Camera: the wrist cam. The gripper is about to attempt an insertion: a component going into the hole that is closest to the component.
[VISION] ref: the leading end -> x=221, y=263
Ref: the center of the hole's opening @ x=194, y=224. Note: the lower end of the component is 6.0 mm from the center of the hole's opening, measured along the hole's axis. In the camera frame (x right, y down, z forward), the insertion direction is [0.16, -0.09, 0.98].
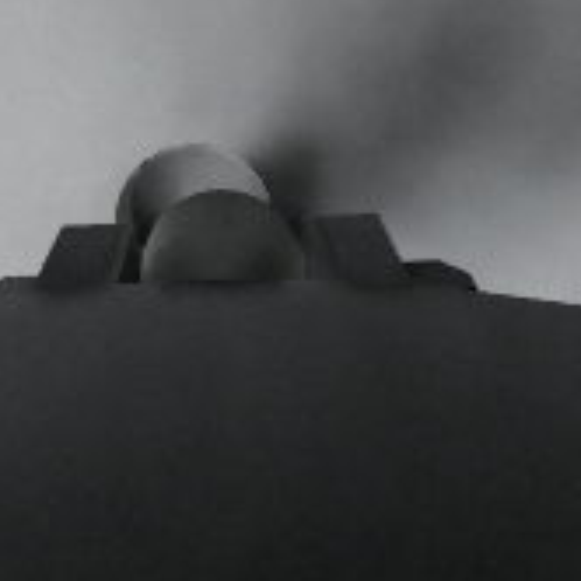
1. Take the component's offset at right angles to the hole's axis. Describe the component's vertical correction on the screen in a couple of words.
Move it up
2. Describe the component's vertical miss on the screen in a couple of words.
Too far down
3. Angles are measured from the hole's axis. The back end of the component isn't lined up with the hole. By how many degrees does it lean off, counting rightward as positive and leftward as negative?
+10°
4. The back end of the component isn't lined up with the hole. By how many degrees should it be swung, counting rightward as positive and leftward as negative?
-10°
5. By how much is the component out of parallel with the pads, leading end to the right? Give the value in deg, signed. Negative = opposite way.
0
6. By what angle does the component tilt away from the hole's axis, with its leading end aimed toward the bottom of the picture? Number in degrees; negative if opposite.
-4
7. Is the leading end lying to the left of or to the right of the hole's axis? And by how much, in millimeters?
4 mm right
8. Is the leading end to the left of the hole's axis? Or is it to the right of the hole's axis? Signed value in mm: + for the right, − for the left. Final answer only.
4
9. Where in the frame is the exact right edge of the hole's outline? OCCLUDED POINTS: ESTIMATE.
x=275, y=227
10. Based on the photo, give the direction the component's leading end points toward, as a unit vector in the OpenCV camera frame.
[0.00, -0.16, 0.99]
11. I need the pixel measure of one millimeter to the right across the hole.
9.2
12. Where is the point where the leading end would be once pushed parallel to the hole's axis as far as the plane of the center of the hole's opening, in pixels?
x=230, y=250
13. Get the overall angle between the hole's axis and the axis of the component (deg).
10
